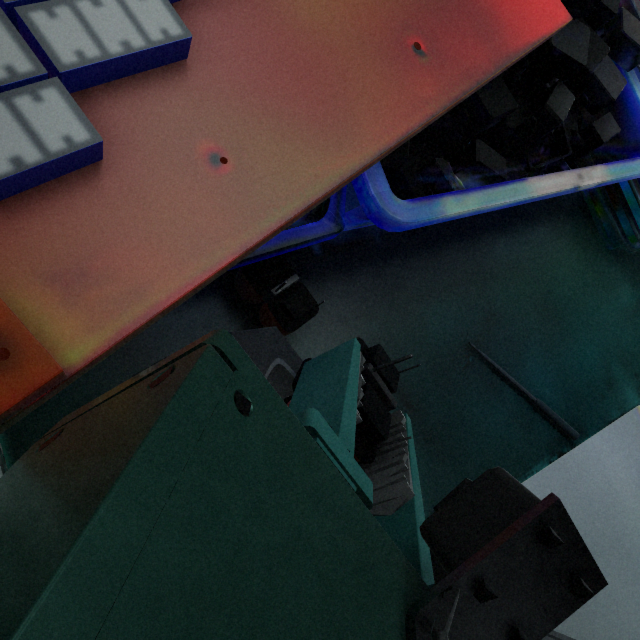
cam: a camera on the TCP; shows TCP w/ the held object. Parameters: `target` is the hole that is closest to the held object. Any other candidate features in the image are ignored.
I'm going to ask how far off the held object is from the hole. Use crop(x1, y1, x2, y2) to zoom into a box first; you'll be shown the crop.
crop(210, 300, 490, 580)
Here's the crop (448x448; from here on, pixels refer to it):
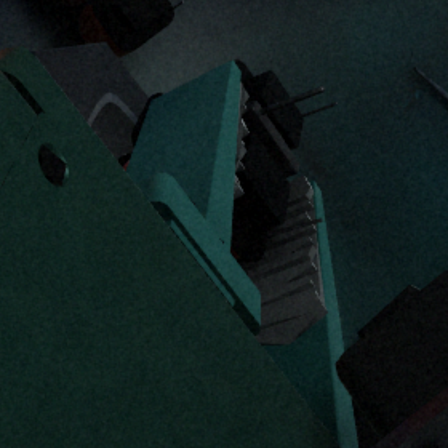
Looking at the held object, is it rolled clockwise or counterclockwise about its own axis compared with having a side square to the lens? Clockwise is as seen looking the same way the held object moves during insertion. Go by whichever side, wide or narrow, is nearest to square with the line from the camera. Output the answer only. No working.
Counterclockwise
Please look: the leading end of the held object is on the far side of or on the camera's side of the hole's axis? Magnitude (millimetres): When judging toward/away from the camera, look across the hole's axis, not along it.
Far side, 3 mm
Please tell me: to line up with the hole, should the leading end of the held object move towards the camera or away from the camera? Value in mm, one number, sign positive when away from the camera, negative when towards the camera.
-3
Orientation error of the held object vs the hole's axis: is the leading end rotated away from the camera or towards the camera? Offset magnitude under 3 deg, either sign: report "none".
none
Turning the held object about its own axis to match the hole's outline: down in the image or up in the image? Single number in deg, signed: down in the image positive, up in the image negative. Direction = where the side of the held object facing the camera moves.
2
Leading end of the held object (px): (156, 183)
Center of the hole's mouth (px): (112, 192)
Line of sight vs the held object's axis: 56 deg
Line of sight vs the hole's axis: 53 deg
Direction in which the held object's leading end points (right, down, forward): [-0.79, 0.38, 0.48]
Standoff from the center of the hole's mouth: 13 mm
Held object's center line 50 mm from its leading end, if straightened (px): (320, 122)
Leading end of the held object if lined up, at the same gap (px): (148, 179)
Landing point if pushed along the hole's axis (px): (120, 196)
